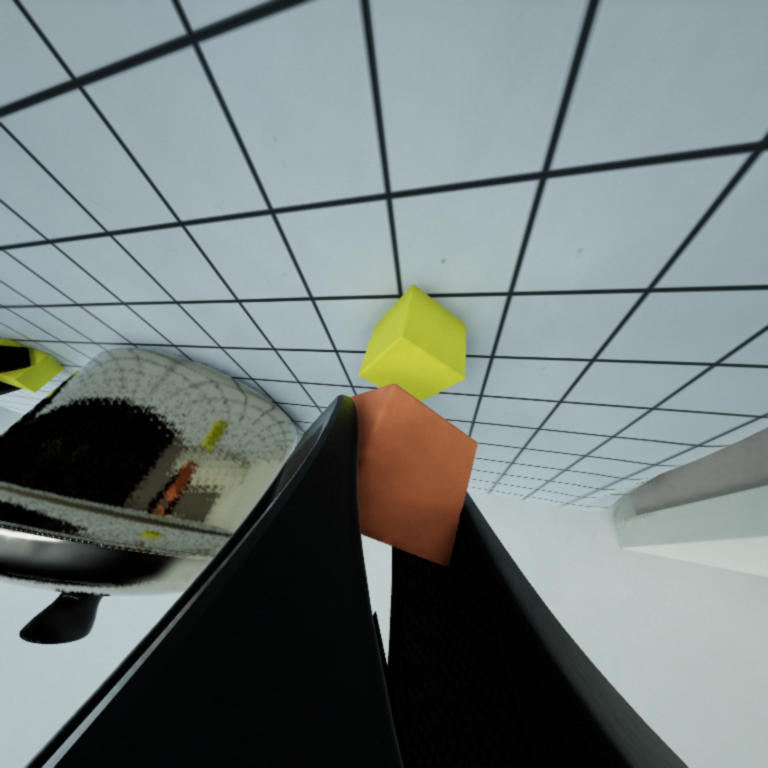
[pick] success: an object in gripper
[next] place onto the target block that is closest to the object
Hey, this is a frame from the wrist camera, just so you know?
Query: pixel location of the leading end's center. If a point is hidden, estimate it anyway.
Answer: (404, 418)
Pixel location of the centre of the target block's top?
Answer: (408, 378)
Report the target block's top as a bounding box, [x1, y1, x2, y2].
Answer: [356, 336, 466, 406]
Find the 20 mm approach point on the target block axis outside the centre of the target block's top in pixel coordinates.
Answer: (400, 418)
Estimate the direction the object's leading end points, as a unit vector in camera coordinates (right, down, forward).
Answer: [0.38, -0.83, 0.41]
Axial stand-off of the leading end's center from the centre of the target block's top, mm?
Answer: 26.1 mm
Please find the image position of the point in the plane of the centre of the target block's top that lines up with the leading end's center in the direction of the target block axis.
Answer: (415, 359)
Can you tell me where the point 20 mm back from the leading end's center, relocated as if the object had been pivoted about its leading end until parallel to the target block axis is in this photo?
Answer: (394, 479)
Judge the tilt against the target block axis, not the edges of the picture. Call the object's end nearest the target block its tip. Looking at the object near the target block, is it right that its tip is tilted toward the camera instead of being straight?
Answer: Yes
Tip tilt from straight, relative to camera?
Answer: 8° toward the camera.
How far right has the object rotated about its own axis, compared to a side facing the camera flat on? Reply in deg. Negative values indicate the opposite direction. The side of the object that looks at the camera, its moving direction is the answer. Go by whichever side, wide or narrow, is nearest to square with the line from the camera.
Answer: 32
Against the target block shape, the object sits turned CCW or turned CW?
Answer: CW
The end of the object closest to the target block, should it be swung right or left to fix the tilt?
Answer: It should be swung left.
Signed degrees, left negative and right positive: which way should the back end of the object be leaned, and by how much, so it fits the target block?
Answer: +11°
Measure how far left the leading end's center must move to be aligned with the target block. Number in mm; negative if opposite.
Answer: 1.4
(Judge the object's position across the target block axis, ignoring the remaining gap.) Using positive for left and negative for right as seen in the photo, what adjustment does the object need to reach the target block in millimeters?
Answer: +1.4 mm
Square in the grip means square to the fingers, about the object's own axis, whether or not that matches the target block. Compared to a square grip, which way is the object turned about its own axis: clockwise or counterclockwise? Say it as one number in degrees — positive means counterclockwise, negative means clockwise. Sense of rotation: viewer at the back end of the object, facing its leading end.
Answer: 0
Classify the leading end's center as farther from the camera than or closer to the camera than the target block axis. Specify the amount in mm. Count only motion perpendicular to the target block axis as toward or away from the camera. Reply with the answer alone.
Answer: 13.0 mm closer
